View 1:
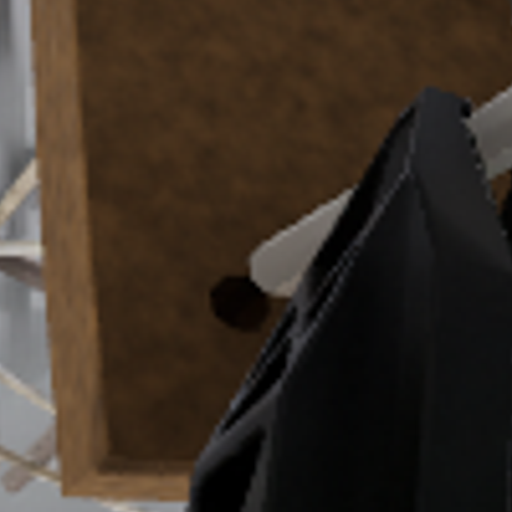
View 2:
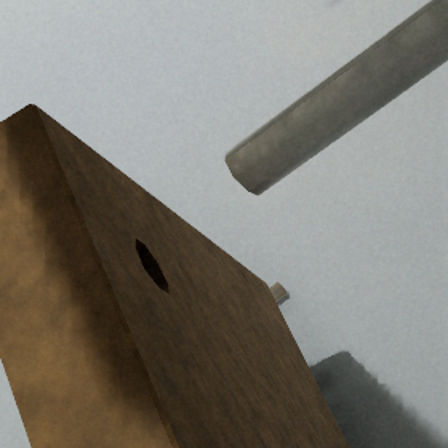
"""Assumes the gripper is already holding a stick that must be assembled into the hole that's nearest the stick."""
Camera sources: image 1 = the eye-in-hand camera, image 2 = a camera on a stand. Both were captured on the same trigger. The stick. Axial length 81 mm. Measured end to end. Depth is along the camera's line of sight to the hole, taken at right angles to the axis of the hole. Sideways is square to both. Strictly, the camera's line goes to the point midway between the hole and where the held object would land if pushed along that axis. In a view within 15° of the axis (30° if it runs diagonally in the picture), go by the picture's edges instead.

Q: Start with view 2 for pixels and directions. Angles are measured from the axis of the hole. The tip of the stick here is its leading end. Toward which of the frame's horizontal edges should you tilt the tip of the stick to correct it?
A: Toward the top edge
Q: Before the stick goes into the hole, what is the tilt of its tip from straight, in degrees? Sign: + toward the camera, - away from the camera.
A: -9°
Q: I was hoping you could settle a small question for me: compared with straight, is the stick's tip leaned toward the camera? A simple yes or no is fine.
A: No
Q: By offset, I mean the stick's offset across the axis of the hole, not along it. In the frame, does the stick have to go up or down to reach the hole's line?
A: It has to go down in the frame.
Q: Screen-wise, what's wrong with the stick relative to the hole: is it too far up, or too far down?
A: It's too far up on the screen.
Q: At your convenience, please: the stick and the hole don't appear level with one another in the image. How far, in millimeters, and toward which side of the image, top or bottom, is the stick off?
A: Toward the top, 4.8 mm
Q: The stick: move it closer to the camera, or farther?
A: Farther
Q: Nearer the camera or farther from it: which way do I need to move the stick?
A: Farther from it.
